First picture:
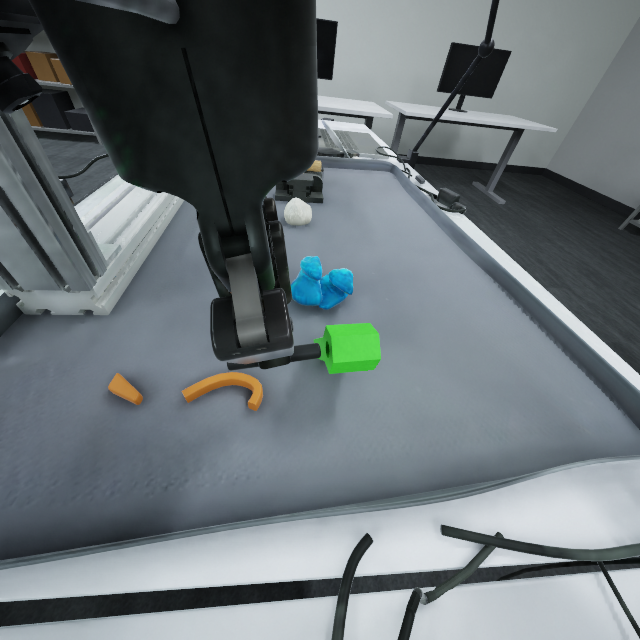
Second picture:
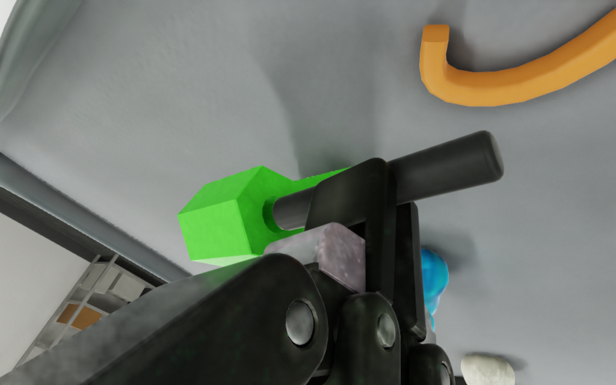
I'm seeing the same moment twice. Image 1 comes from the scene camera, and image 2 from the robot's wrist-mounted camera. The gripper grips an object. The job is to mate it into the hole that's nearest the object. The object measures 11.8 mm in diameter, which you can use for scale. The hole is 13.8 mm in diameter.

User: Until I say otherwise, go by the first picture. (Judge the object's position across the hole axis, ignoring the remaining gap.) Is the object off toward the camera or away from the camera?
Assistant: toward the camera

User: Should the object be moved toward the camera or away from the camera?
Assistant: away from the camera

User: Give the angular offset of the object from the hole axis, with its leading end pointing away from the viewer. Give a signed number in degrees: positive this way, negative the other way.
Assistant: 1

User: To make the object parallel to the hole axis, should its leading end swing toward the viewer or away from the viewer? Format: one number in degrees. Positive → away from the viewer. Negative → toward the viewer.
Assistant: -1

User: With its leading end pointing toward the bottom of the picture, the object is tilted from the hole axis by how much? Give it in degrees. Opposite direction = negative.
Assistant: -4

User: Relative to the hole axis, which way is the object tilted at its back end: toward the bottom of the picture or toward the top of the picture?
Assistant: Down

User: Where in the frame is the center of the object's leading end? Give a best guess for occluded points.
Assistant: (319, 350)

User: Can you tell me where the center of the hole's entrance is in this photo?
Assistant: (327, 349)

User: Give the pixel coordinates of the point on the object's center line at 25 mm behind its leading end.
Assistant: (287, 354)

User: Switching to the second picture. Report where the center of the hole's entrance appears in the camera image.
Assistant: (276, 214)

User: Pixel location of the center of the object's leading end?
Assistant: (282, 214)

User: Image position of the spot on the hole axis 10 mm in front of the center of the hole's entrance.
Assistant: (296, 210)

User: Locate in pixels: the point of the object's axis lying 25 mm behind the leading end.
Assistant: (340, 198)

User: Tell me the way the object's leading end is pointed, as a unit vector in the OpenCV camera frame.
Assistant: [-0.74, 0.24, 0.63]

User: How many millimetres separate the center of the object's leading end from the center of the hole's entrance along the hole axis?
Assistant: 7 mm

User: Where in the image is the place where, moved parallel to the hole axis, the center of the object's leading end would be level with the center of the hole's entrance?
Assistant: (268, 217)

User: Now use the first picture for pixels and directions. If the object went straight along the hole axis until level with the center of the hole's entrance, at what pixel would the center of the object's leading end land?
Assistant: (328, 349)
